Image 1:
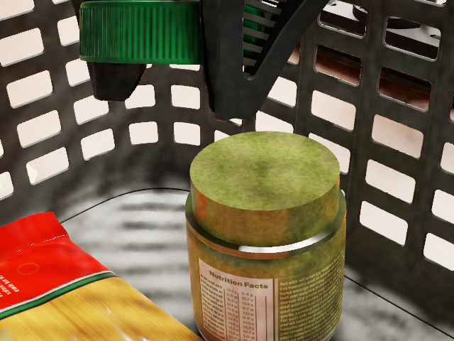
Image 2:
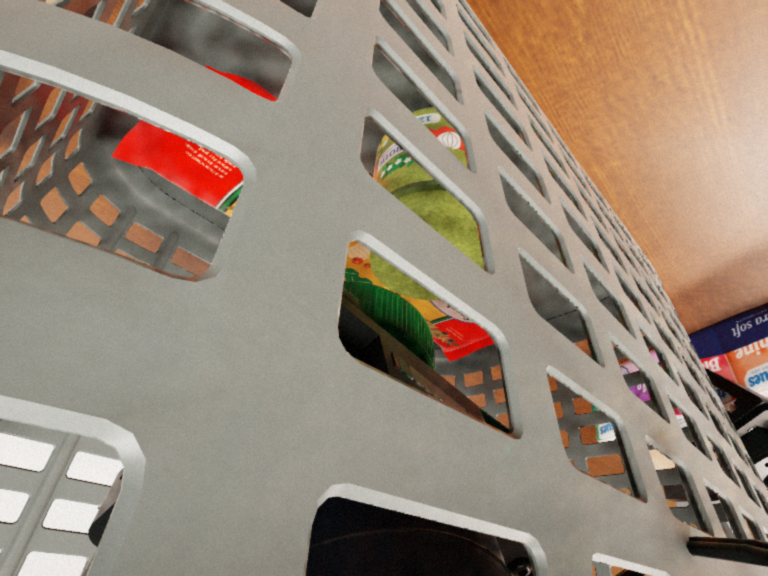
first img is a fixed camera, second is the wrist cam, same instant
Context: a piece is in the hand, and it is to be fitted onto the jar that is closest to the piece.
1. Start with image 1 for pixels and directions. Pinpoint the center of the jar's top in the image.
(264, 167)
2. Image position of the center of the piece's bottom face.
(172, 60)
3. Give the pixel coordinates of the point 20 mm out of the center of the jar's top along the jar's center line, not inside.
(263, 122)
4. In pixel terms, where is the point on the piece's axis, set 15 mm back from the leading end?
(173, 18)
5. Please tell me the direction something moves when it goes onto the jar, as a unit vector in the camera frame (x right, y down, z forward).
[0.04, 0.85, 0.53]
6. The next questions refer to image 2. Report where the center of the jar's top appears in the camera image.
(433, 264)
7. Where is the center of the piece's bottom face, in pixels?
(350, 350)
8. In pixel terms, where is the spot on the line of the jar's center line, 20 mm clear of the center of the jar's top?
(433, 300)
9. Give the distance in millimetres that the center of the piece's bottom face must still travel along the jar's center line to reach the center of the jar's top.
47 mm
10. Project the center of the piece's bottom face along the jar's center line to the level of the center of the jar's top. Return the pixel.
(362, 260)
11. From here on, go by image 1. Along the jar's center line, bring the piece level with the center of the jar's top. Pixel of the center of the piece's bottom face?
(181, 169)
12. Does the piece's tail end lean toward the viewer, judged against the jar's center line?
No
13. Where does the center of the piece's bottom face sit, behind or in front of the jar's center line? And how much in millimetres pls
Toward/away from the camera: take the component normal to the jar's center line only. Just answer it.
1 mm behind
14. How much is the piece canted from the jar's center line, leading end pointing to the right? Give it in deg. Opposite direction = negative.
-3
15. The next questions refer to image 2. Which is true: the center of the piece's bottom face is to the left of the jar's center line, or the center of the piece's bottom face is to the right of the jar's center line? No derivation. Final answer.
Left
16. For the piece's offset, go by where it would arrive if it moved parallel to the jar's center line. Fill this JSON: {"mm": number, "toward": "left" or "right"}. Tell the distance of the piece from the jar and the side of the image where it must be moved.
{"mm": 33, "toward": "right"}
